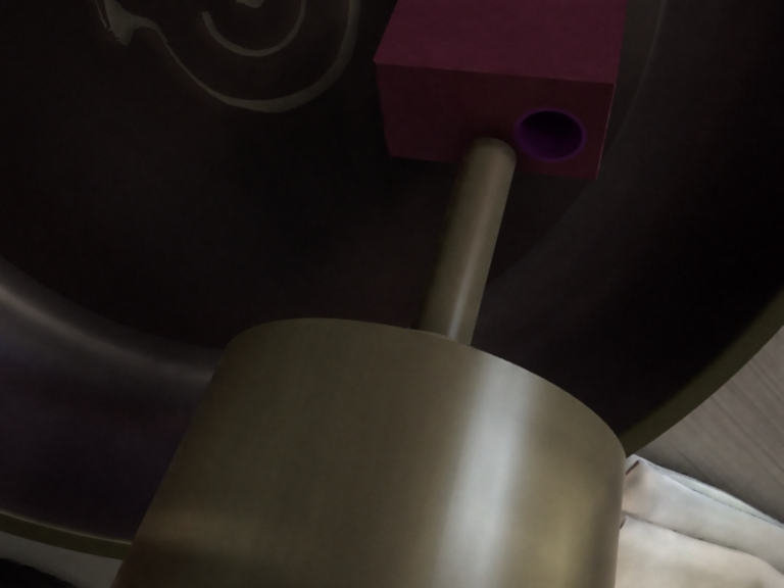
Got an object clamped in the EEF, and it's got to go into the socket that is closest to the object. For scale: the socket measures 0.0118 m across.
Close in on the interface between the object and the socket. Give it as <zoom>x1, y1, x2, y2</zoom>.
<zoom>360, 10, 680, 330</zoom>
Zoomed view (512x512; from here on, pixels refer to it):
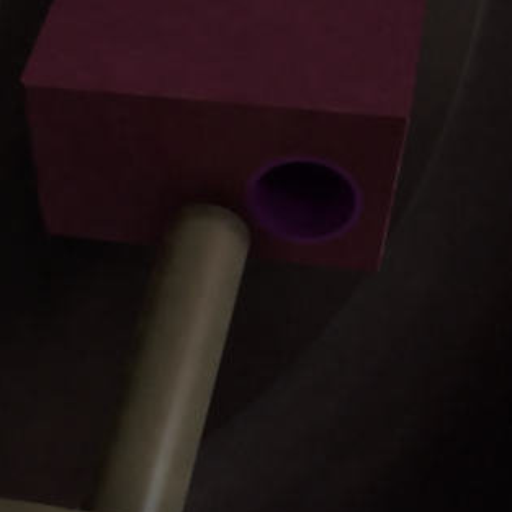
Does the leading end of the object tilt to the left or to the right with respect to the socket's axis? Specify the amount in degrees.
1° right
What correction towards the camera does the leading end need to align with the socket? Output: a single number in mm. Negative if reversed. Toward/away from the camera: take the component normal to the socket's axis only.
5
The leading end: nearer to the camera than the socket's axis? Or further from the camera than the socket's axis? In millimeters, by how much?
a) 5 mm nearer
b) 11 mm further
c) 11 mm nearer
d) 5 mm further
d
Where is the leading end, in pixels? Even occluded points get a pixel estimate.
[208, 234]
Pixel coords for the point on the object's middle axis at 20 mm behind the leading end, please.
[171, 365]
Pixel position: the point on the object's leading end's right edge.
[249, 243]
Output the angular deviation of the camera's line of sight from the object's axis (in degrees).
47
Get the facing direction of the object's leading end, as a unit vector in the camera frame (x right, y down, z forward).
[0.27, -0.82, 0.50]
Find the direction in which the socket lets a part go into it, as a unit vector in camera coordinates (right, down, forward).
[0.26, -0.82, 0.51]
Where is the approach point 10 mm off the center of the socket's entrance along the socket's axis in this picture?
[290, 264]
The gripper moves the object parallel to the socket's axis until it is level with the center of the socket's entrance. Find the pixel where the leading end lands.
[212, 217]
